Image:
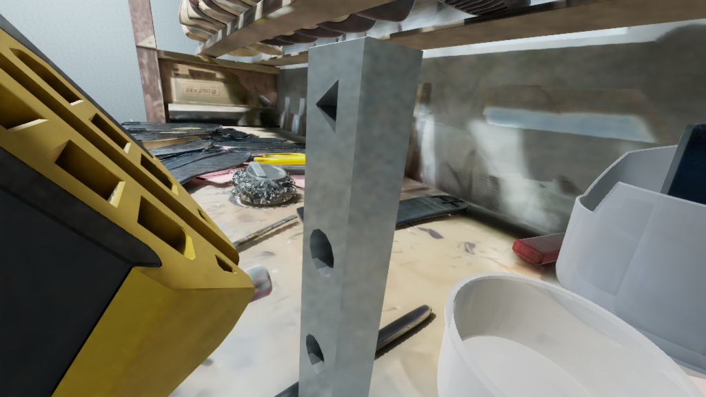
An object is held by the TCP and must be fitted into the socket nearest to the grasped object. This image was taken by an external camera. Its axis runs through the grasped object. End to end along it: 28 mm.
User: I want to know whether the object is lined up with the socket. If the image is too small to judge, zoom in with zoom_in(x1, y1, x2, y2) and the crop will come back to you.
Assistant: zoom_in(220, 200, 370, 350)
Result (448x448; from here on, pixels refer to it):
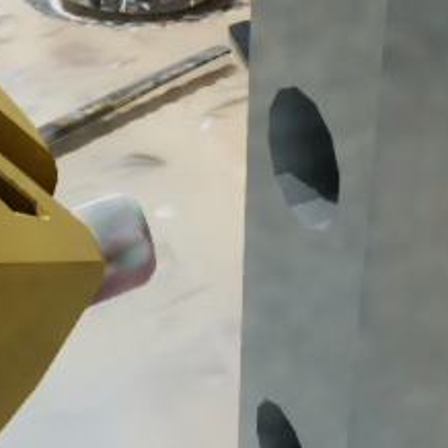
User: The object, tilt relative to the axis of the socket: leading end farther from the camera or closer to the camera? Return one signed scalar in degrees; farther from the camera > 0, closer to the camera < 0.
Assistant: -4
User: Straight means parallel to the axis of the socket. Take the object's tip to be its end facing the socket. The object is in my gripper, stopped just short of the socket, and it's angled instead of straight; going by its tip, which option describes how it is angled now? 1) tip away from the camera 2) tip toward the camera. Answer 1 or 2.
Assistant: 2
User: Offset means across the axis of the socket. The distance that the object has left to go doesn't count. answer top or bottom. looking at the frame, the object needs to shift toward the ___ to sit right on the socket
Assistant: top
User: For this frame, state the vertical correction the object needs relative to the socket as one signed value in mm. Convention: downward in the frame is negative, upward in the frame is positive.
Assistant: +2.7 mm
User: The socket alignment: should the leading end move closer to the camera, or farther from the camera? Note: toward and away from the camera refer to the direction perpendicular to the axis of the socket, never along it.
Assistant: Closer
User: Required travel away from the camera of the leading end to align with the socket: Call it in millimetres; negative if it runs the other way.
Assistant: -2.6
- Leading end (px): x=143, y=234
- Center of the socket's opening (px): x=301, y=157
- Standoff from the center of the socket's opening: 15.5 mm
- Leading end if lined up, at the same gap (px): x=144, y=201
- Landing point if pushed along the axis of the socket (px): x=297, y=188
